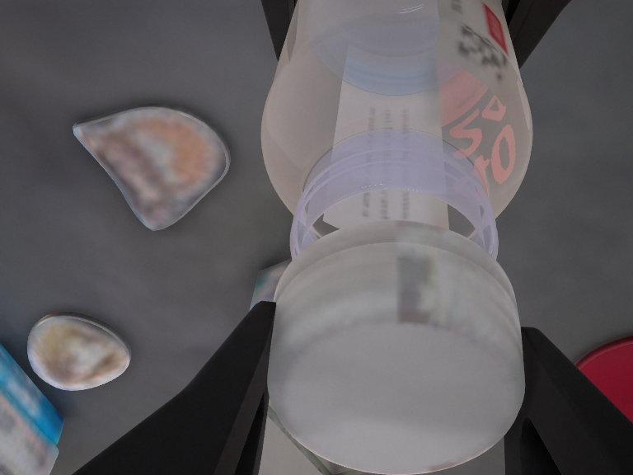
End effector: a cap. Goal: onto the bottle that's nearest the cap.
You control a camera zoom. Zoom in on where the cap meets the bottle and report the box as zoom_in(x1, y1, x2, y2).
zoom_in(250, 80, 620, 450)
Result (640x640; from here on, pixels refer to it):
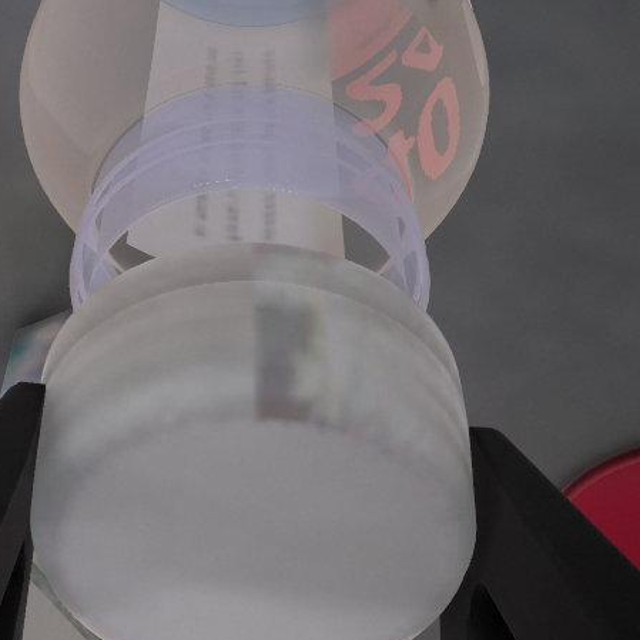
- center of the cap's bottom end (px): (247, 402)
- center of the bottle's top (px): (246, 326)
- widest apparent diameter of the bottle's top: 352 px
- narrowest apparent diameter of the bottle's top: 270 px
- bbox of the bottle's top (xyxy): [72, 180, 424, 451]
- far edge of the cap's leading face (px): (245, 542)
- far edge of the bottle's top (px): (243, 452)
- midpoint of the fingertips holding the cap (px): (247, 452)
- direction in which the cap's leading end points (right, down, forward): [0.07, -0.60, 0.79]
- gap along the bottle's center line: 3.0 mm
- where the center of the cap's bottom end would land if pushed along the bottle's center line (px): (248, 382)
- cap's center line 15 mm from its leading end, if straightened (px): (245, 514)
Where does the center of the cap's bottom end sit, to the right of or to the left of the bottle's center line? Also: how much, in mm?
0.3 mm right
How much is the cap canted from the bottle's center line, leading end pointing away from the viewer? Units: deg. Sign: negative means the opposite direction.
0
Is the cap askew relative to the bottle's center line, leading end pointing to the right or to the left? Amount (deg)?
1° left
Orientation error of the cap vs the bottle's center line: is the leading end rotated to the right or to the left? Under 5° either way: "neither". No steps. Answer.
neither
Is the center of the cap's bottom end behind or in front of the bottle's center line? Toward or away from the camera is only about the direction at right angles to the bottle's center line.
behind
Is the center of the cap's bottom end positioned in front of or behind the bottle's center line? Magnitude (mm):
7.4 mm behind
